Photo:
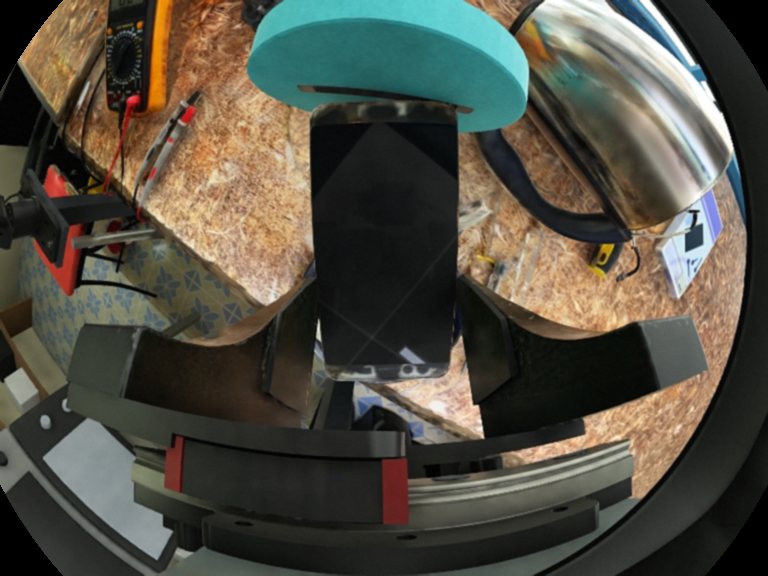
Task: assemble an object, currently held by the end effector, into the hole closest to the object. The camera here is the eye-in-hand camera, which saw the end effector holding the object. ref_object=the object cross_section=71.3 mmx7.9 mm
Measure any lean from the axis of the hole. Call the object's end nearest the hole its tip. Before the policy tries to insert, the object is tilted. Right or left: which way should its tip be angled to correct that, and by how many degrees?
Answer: Right, 9 degrees
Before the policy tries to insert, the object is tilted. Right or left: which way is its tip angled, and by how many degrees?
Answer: Left, 9 degrees
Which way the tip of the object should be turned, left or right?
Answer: It should be turned to the right.
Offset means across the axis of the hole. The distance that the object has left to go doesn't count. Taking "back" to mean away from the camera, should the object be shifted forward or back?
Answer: back
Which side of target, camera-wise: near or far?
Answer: Near.
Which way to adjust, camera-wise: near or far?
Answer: Far.
